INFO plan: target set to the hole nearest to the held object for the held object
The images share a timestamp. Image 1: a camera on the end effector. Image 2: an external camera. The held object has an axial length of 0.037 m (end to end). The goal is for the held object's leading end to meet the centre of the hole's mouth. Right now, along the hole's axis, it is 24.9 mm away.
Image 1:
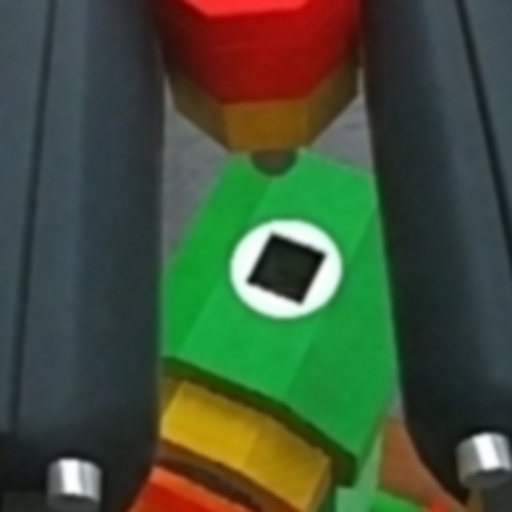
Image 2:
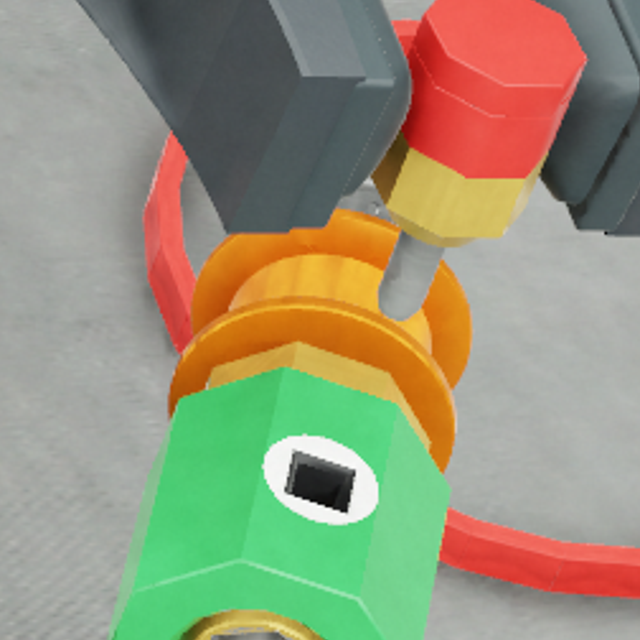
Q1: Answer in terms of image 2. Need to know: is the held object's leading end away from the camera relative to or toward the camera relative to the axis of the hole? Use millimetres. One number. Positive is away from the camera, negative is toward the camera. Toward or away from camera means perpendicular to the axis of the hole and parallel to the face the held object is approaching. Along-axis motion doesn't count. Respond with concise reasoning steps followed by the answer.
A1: Image 2: bottom at (394, 311), hole at (320, 479)
Image 1: bottom at (274, 162), hole at (286, 267)
Let g be the gap along the axis, d the offset away from image 2's camera, and s the offset to the right in image 2
s ≈ -0.2 mm
In image 2 it looks 19.1 mm out along the axis: 0.75 g + 0.67 d = 19.1
In image 1 it looks 10.7 mm out along the axis: 0.45 g - 0.72 d + 0.53 s = 10.7
Solving: g = 24.9 mm, d = 0.6 mm
Answer: 0.6
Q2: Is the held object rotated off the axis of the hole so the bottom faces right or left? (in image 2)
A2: right
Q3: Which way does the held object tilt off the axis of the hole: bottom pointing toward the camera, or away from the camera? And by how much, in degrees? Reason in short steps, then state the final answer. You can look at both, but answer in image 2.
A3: Bottom at (394, 311)
30 mm back along its center line: (484, 88)
If it were straight, that would be at (487, 102)
The difference has a component of 11.1 px away from the camera
At about 6.07 px/mm, that's 11.1 / 6.07 = 1.8 mm
Its upper end leans asin(1.8 / 30) = 3° that way, so its bottom points toward the camera
Answer: toward, 3 degrees
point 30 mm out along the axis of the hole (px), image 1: (275, 128)
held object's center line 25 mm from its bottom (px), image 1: (258, 19)
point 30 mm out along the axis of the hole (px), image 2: (409, 282)
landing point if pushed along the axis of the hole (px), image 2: (321, 474)
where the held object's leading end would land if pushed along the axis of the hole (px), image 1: (284, 273)
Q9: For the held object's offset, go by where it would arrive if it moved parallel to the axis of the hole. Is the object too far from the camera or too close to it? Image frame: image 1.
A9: Too close to the camera, by 0.8 mm.
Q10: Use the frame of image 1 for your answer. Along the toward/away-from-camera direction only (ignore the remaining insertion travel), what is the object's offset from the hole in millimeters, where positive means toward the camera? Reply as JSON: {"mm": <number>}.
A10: {"mm": 0.8}
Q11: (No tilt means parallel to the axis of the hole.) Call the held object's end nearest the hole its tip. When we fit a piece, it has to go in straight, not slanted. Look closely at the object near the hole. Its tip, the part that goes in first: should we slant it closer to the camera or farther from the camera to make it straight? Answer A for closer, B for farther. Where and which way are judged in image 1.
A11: A
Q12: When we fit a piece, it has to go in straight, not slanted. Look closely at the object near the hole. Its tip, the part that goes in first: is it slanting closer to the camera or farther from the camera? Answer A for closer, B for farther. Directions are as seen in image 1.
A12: B
